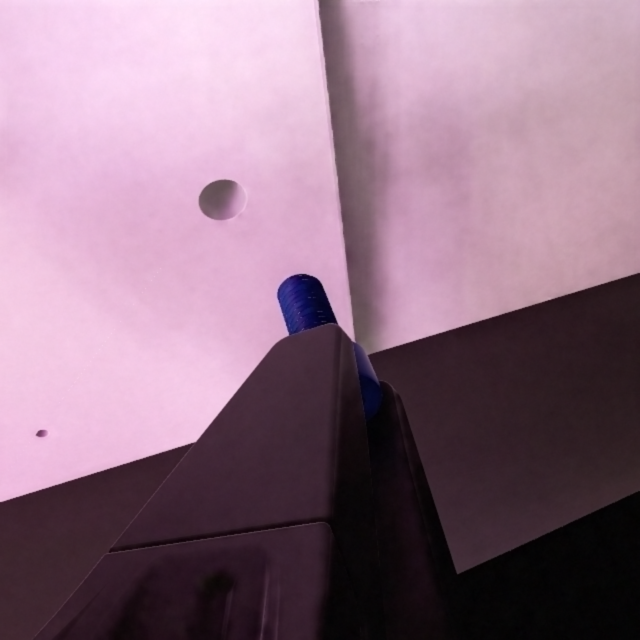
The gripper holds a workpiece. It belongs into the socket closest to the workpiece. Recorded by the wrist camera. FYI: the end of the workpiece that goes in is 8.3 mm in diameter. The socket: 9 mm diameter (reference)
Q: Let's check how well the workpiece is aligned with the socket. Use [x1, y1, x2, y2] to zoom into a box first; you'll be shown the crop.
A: [160, 120, 410, 370]
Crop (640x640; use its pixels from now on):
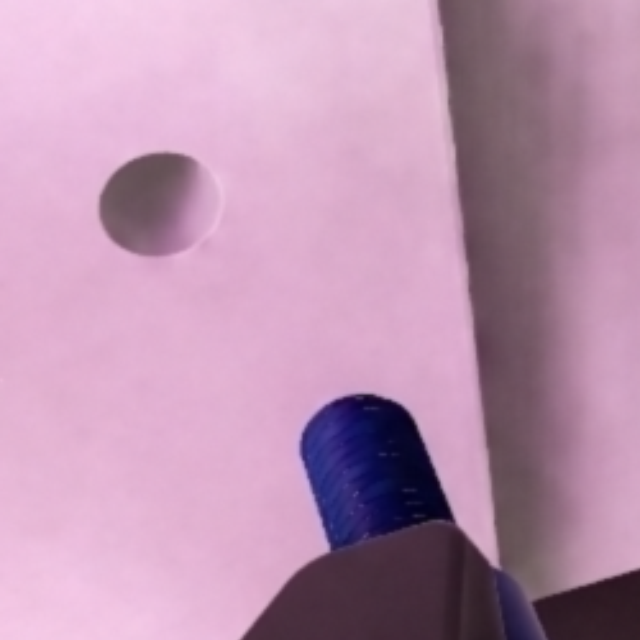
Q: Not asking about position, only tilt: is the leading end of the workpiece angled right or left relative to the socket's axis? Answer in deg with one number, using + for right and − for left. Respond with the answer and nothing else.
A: 1
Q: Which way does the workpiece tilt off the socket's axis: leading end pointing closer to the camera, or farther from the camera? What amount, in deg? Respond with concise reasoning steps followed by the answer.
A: If it were straight, the workpiece would be seen about 45° from end-on
It's seen about 38° from end-on
Its rear end leans 45 - 38 = 7° closer to the camera, so its leading end points farther from the camera
=> 7 deg farther
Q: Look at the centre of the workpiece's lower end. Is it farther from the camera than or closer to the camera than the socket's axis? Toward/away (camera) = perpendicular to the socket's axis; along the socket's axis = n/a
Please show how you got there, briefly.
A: Leading end at (358, 439), socket at (161, 206)
Gap along the axis ≈ 21.8 mm
Pushed straight in, it lands at (287, 257)
Its miss has a component of 87.9 px farther from the camera
Scale that way ≈ 10.68 px/mm
Offset = 87.9 / 10.68 = 8.2 mm
=> farther
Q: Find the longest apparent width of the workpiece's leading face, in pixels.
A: 119
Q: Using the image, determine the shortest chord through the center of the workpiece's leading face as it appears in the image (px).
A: 94
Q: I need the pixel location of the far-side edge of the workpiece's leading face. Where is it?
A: (372, 483)
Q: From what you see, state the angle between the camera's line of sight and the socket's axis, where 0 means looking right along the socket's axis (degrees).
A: 35
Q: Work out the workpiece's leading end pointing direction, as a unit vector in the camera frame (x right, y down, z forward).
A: [-0.23, -0.61, 0.76]
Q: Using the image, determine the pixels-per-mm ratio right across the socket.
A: 13.4
